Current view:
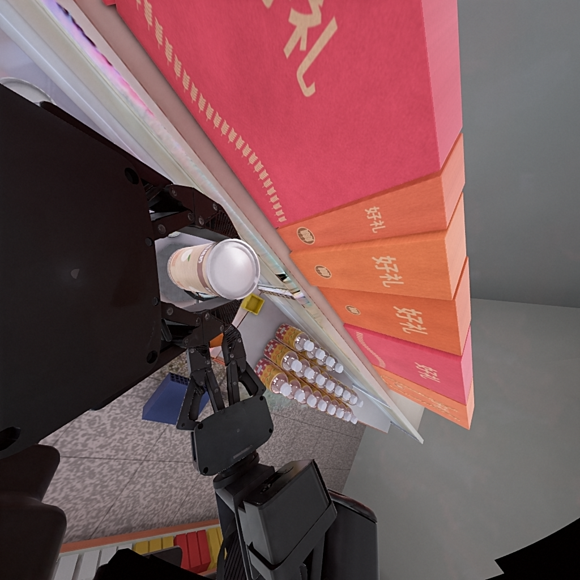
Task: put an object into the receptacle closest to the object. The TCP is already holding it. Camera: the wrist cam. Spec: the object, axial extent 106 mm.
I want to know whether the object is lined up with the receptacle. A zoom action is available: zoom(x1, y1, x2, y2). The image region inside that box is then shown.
zoom(110, 170, 290, 350)
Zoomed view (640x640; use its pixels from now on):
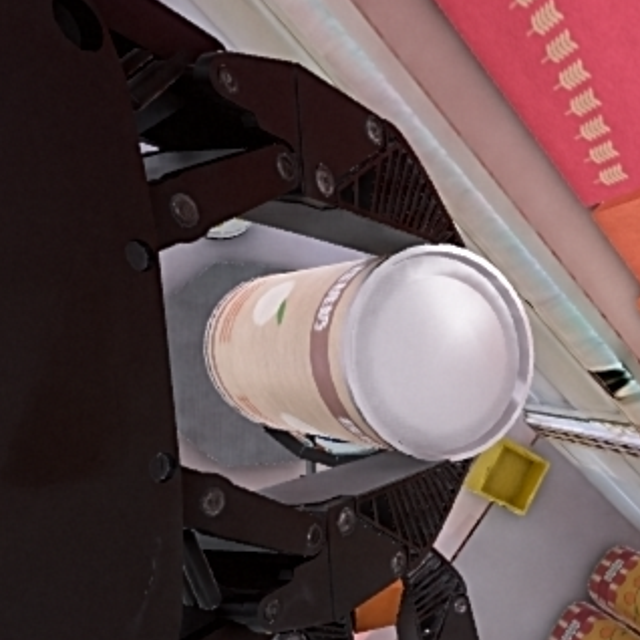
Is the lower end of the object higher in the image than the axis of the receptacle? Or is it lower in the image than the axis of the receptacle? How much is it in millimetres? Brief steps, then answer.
Leading end at [295, 353], receptacle at [352, 378]
Gap along the axis ≈ 8.7 mm
Pushed straight in, it lands at [291, 353]
Its miss has a component of 26.0 px up in the image
Scale that way ≈ 2.4 px/mm
Offset = 26.0 / 2.4 = 10.8 mm
=> 10.8 mm higher
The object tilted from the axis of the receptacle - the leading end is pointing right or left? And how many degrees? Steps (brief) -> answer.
Leading end at [295, 353]
50 mm back along its center line: [356, 353]
If it were straight, that would be at [319, 353]
The difference has a component of 38.1 px right
At about 3.24 px/mm, that's 38.1 / 3.24 = 11.8 mm
Its tail end leans asin(11.8 / 50) = 14° that way, so its leading end points left
=> 14° left
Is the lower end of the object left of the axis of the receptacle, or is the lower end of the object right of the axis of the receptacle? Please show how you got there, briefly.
Leading end at [295, 353], receptacle at [352, 378]
Gap along the axis ≈ 8.7 mm
Pushed straight in, it lands at [291, 353]
Its miss has a component of 59.2 px left
Scale that way ≈ 2.65 px/mm
Offset = 59.2 / 2.65 = 22.3 mm
=> left
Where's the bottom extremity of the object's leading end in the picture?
[300, 429]
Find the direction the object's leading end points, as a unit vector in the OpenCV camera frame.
[-0.78, -0.08, 0.62]
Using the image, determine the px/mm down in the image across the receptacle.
2.3
